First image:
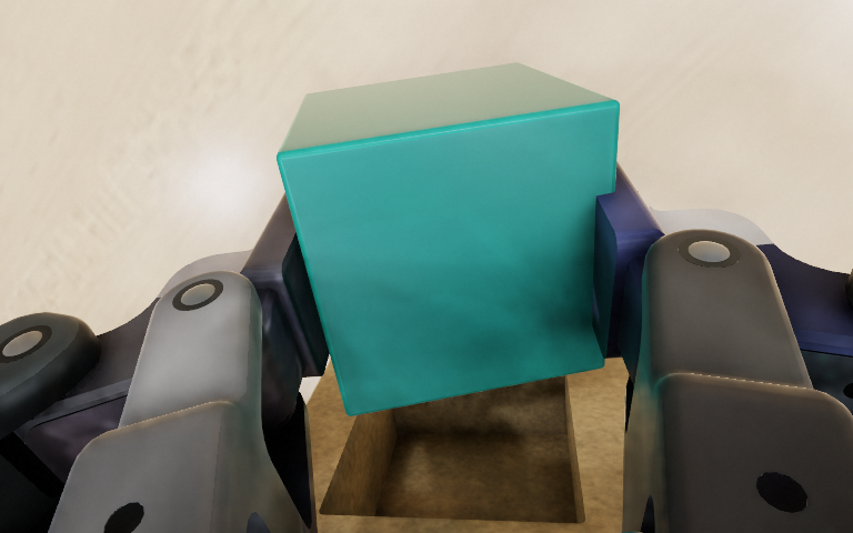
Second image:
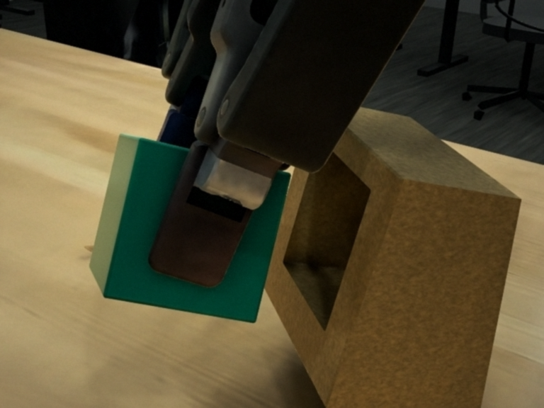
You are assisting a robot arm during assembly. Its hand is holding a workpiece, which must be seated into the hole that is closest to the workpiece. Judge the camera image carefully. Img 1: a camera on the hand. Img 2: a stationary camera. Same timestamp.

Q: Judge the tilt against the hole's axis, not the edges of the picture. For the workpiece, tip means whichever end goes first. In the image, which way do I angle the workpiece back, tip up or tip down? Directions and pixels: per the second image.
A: Tip up
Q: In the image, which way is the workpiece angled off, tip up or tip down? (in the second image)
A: Tip down
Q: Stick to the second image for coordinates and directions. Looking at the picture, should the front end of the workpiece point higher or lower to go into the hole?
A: higher
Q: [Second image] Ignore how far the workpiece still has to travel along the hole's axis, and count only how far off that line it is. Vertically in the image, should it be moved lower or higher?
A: Higher
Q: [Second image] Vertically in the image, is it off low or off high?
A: Low
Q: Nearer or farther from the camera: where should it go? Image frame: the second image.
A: nearer
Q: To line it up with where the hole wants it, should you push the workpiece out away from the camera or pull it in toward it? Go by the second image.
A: Pull in
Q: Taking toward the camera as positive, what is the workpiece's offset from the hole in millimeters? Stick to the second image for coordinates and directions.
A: -4 mm
